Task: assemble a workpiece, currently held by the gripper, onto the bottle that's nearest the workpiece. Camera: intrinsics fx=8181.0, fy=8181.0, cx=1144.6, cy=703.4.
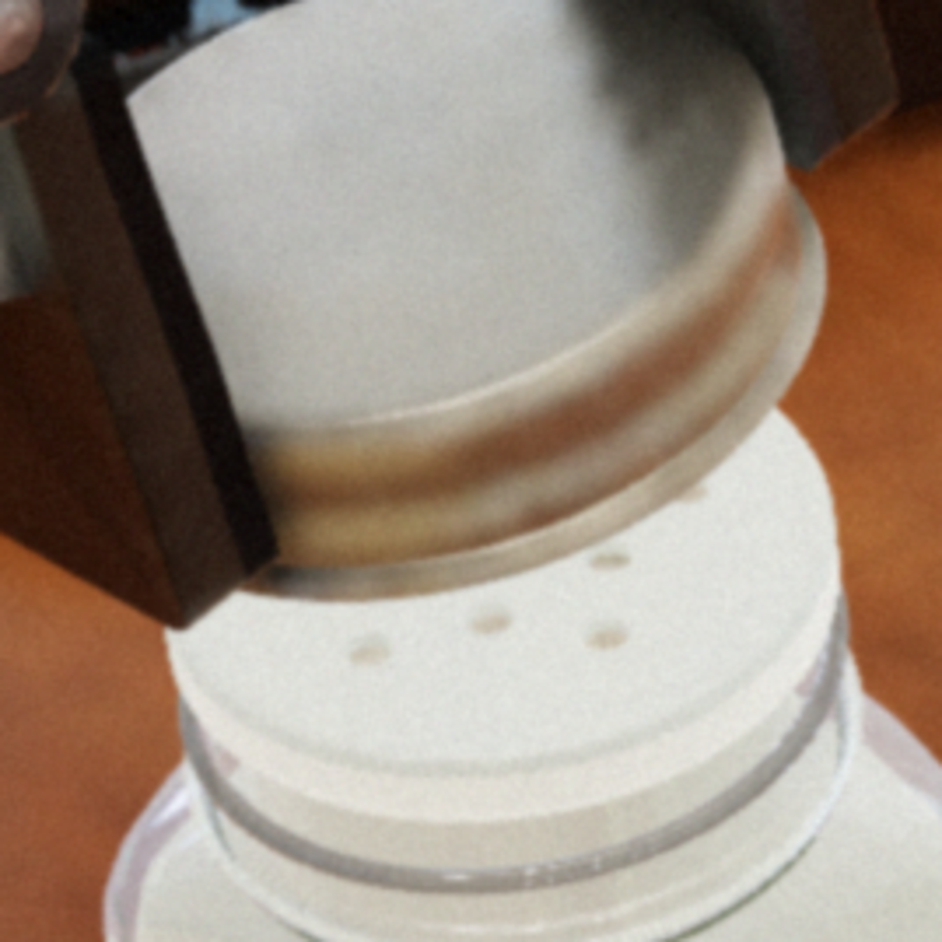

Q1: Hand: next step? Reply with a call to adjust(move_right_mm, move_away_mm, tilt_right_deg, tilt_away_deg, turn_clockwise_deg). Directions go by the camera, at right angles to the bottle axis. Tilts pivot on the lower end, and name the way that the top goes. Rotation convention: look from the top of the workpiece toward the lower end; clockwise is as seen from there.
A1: adjust(1.3, 1.6, 7, -1, 0)
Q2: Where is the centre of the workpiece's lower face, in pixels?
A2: [444, 349]
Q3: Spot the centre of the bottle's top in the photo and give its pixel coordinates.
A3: [495, 537]
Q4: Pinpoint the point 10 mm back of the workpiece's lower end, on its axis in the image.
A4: [403, 212]
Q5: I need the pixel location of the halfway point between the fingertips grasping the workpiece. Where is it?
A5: [435, 341]
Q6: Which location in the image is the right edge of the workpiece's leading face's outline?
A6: [826, 257]
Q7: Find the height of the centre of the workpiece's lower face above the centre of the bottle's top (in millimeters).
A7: 15.5 mm
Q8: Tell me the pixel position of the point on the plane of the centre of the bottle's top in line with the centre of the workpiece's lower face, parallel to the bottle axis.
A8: [475, 557]
